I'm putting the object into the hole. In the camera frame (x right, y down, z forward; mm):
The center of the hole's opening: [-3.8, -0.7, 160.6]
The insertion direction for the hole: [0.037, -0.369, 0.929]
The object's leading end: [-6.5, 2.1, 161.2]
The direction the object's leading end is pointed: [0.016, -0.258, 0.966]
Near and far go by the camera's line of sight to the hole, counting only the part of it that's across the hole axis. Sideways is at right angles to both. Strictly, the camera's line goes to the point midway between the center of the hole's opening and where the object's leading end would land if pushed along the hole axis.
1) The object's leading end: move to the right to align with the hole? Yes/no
Yes
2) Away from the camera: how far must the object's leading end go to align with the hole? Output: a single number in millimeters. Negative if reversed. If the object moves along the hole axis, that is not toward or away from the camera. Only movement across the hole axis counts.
-3
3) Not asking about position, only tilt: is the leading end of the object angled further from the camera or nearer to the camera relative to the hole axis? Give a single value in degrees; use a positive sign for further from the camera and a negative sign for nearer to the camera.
7
